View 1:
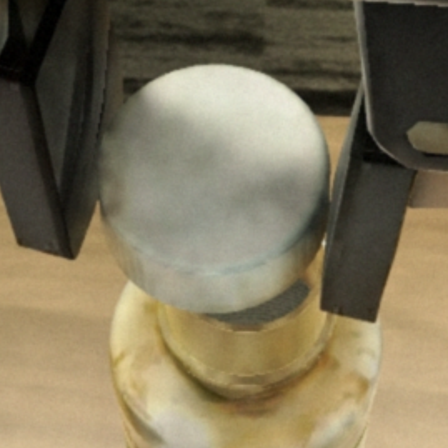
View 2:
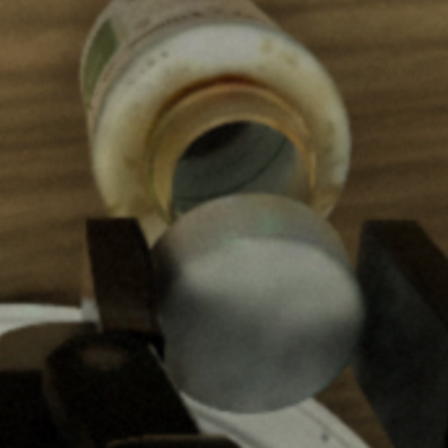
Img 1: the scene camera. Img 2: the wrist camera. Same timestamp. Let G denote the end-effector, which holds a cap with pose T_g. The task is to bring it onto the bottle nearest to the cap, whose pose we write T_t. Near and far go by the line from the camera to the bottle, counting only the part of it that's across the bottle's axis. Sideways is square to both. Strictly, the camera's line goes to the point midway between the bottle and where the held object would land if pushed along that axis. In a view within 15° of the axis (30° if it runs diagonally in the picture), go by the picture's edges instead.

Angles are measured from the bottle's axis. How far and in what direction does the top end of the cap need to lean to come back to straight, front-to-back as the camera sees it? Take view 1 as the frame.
11.5° away from the camera
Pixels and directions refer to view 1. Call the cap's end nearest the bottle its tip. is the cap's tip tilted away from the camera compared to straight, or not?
yes
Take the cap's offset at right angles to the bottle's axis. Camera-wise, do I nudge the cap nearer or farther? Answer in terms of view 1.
farther
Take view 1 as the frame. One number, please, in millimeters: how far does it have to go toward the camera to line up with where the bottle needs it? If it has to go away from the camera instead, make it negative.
-6.2 mm
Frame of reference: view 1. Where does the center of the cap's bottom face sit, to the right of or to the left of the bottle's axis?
left
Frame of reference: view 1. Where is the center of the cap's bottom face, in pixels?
(215, 205)
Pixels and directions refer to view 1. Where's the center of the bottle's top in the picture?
(247, 260)
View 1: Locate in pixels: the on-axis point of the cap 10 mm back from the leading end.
(214, 170)
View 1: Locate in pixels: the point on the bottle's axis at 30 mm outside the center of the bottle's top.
(247, 126)
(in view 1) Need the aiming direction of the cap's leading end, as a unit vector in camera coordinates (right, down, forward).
[-0.06, 0.50, 0.87]
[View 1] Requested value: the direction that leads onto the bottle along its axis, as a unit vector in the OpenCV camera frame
[-0.04, 0.66, 0.75]
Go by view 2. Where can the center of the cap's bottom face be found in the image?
(242, 284)
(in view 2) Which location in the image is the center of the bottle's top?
(240, 188)
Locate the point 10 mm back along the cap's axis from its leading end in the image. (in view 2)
(257, 325)
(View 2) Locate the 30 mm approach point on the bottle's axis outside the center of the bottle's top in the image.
(275, 253)
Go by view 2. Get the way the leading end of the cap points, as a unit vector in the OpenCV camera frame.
[-0.02, -0.48, 0.87]
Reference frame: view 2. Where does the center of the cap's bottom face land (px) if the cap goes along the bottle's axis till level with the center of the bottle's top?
(220, 233)
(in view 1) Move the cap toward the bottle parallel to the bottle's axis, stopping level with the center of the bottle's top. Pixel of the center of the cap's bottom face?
(218, 299)
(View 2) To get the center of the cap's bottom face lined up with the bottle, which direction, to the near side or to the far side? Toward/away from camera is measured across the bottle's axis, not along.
near side
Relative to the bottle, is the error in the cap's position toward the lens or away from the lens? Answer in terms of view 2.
Away from the lens
